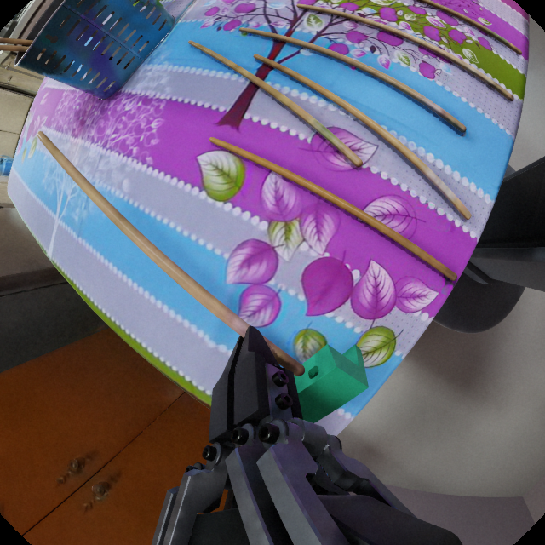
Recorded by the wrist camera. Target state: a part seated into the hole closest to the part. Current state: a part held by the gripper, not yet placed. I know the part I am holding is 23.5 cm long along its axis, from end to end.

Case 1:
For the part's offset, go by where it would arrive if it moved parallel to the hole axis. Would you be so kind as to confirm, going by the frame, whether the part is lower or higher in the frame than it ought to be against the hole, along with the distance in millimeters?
Lower, 3.4 mm

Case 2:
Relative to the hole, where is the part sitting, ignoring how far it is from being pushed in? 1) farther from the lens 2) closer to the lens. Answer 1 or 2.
2

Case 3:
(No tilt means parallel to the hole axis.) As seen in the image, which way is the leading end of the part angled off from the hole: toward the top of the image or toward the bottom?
bottom

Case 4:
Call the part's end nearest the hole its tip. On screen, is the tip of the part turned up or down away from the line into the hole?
down

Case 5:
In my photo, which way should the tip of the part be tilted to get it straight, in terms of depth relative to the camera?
Away from the camera
